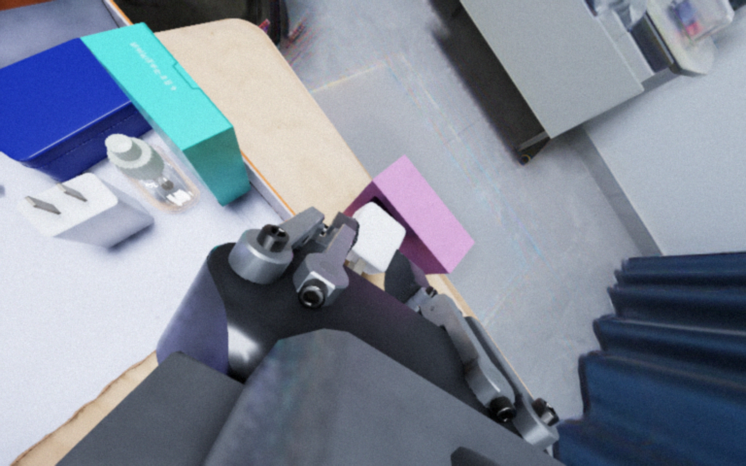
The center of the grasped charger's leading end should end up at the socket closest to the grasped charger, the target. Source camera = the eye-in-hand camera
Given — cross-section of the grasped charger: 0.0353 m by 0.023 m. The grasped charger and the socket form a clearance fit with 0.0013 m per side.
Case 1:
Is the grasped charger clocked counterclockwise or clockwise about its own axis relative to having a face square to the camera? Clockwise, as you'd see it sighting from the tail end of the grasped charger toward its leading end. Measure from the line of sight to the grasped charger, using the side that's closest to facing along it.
clockwise
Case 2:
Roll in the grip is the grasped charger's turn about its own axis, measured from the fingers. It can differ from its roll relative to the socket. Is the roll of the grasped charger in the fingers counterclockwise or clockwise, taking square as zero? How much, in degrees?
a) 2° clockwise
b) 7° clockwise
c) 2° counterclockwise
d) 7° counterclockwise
b
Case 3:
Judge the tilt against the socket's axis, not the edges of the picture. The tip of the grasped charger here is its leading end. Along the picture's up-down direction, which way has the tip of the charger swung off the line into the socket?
Upward
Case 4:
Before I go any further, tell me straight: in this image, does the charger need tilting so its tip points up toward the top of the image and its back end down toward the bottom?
No
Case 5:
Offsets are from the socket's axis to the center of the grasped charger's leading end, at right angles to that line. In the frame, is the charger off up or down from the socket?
up
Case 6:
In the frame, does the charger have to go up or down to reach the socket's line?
It has to go down in the frame.
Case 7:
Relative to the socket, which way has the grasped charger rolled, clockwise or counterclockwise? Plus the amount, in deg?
clockwise, 5°
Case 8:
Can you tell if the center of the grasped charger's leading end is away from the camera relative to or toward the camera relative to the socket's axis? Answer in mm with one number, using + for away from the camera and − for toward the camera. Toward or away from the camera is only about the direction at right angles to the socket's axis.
-10.8
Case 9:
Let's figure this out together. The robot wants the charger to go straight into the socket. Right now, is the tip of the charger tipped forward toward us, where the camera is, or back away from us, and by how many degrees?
Back away from us, 6 degrees.
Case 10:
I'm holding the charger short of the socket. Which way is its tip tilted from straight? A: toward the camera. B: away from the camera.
B
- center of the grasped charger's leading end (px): (382,218)
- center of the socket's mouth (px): (385,219)
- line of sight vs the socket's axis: 62°
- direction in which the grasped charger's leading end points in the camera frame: [0.43, -0.77, 0.47]
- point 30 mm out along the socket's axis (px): (358,243)
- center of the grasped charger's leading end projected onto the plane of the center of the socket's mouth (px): (388,212)
